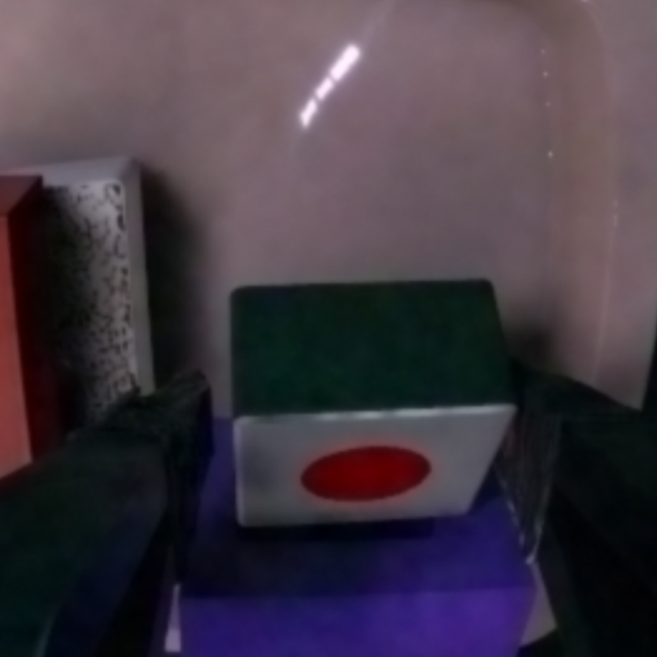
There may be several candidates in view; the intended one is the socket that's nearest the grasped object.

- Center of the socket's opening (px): [349, 494]
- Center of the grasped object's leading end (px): [349, 467]
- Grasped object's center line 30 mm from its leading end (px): [362, 370]
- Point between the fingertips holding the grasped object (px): [357, 383]
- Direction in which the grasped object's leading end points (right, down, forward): [-0.01, 0.61, 0.79]
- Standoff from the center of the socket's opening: 5.7 mm
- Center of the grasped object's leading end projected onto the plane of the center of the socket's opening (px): [346, 492]
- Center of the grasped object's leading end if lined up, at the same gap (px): [352, 468]
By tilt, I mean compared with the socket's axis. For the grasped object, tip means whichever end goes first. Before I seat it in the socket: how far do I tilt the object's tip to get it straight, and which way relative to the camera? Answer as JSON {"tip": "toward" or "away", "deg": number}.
{"tip": "toward", "deg": 22}
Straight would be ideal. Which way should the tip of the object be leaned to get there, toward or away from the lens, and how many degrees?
Toward the lens, 22°
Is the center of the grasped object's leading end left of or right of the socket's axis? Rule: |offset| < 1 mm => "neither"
neither
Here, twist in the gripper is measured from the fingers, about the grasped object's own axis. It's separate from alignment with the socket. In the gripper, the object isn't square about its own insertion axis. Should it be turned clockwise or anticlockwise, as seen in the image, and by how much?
clockwise, 3°
